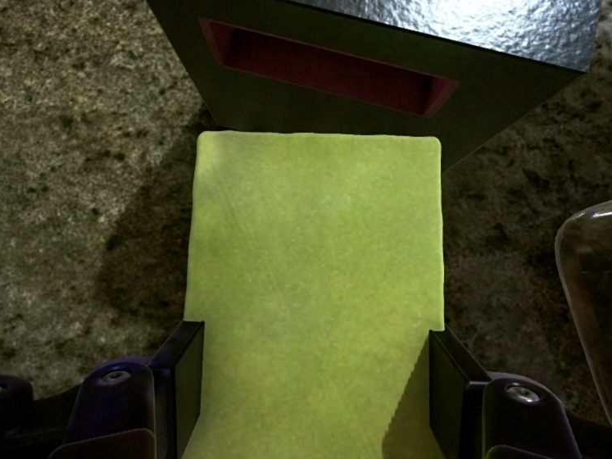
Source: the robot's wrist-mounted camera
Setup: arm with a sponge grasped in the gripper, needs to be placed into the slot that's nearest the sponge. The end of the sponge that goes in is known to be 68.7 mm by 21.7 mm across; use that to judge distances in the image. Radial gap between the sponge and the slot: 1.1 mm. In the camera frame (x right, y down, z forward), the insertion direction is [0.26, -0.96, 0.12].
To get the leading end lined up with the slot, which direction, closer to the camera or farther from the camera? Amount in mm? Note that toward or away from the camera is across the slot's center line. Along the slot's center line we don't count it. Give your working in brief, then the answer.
Leading end at (317, 144), slot at (324, 72)
Gap along the axis ≈ 23.1 mm
Pushed straight in, it lands at (336, 75)
Its miss has a component of 0.5 px closer to the camera
Scale that way ≈ 1.66 px/mm
Offset = 0.5 / 1.66 = 0.3 mm
=> 0.3 mm farther
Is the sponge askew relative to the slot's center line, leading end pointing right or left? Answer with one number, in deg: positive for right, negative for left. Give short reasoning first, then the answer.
Leading end at (317, 144)
50 mm back along its center line: (312, 312)
If it were straight, that would be at (273, 305)
The difference has a component of 39.4 px right
At about 3.48 px/mm, that's 39.4 / 3.48 = 11.3 mm
Its back end leans asin(11.3 / 50) = 13° that way, so its leading end points left
=> -13
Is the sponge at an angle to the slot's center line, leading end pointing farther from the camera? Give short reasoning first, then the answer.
If it were straight, the sponge would be seen about 71° from end-on
It's seen about 70° from end-on
Its back end leans 71 - 70 = 1° closer to the camera, so its leading end points farther from the camera
=> Yes
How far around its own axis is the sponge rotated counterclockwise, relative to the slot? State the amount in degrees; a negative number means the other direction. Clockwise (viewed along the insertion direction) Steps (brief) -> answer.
Across its leading end, its midline runs from (208, 141) to (428, 147)
Matched to the slot, that would run from (207, 140) to (428, 147)
So it's rolled about 1° counterclockwise
=> 1
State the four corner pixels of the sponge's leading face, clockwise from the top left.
(198, 127), (441, 133), (418, 158), (216, 153)
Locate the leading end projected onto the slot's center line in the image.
(305, 141)
